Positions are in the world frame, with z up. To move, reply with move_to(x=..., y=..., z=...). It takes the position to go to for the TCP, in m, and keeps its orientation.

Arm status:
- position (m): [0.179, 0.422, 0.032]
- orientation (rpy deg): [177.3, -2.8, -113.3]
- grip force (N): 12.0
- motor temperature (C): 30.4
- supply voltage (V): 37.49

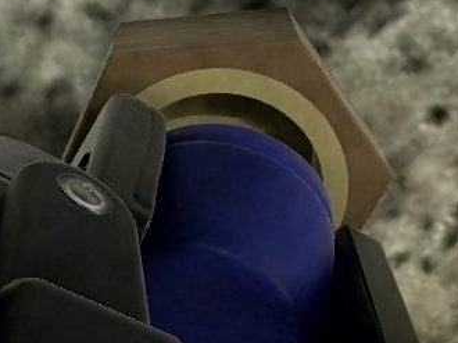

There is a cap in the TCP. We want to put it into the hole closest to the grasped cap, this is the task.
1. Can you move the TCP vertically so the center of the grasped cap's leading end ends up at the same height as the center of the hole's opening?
move_to(x=0.179, y=0.422, z=0.019)
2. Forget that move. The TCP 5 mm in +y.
move_to(x=0.179, y=0.427, z=0.032)
